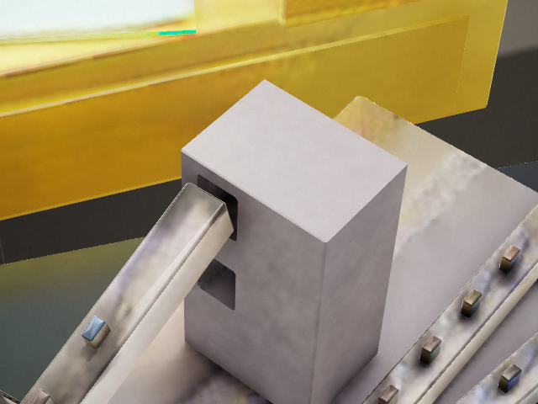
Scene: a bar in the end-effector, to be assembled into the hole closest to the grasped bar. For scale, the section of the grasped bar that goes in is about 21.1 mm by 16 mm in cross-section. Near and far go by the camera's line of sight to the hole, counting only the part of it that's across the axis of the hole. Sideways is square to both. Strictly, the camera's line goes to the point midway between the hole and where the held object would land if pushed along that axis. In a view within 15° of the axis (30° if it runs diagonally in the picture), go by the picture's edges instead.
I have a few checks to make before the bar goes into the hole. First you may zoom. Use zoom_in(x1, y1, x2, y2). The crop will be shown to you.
zoom_in(50, 130, 320, 400)
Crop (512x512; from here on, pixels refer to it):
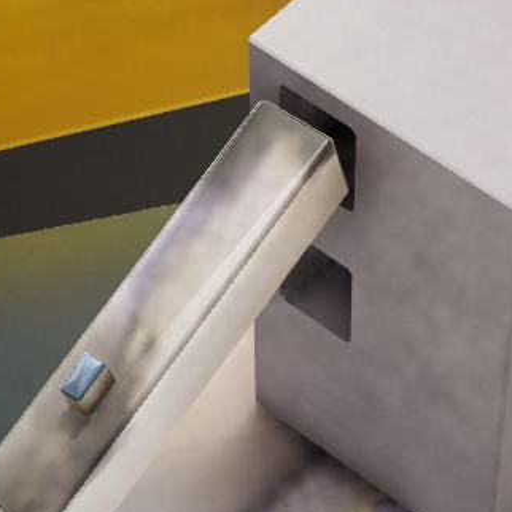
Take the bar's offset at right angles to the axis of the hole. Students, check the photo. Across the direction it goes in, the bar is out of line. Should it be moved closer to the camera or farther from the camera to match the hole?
Farther
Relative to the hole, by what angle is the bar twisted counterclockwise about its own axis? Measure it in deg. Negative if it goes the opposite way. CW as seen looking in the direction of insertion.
-2
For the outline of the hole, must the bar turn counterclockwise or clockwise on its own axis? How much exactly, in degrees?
2° counterclockwise
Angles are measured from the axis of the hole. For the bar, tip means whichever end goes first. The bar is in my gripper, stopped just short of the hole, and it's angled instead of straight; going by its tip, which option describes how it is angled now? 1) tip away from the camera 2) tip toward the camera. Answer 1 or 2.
2
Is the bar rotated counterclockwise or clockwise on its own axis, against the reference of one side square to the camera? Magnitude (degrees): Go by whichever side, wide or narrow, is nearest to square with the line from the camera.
22° counterclockwise
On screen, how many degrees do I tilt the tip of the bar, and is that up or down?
11°, down
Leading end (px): (307, 143)
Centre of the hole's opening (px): (316, 148)
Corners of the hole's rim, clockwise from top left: (279, 81), (356, 131), (354, 214), (279, 165)
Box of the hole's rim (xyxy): [279, 81, 356, 214]
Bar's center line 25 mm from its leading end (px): (224, 255)
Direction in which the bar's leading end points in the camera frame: [0.56, -0.77, 0.30]
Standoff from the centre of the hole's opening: 4 mm
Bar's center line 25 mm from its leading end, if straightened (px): (212, 227)
